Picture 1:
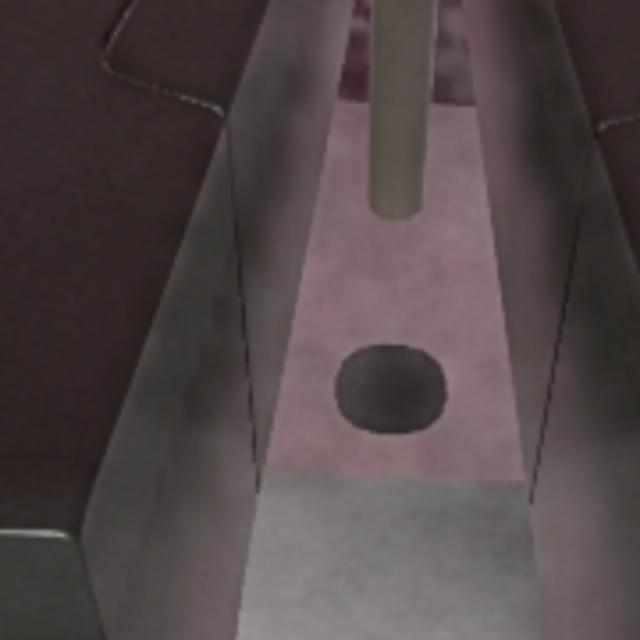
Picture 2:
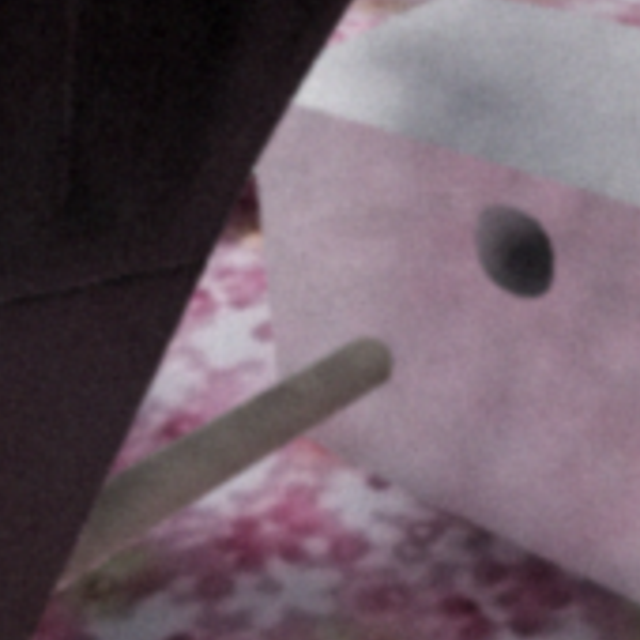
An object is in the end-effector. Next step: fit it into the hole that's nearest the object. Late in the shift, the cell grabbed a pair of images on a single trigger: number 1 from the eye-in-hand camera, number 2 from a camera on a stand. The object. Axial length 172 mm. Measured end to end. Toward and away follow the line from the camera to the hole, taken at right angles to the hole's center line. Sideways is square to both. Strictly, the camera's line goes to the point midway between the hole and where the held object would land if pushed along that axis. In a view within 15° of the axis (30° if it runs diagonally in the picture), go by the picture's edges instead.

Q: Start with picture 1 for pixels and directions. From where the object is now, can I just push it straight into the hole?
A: Not yet. Move the object 2.2 mm closer to the camera. Then slide it straight in.
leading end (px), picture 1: (395, 204)
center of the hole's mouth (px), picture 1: (390, 388)
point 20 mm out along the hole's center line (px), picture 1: (398, 215)
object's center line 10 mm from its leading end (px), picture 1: (399, 109)
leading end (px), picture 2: (377, 356)
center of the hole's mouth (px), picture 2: (513, 251)
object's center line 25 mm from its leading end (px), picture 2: (163, 484)
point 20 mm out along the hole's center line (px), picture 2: (366, 338)
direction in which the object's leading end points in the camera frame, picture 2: [0.74, -0.39, 0.55]
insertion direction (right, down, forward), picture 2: [0.74, -0.39, 0.55]
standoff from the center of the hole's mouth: 19.0 mm
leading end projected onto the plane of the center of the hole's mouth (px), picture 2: (516, 273)
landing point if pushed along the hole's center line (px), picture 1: (388, 367)
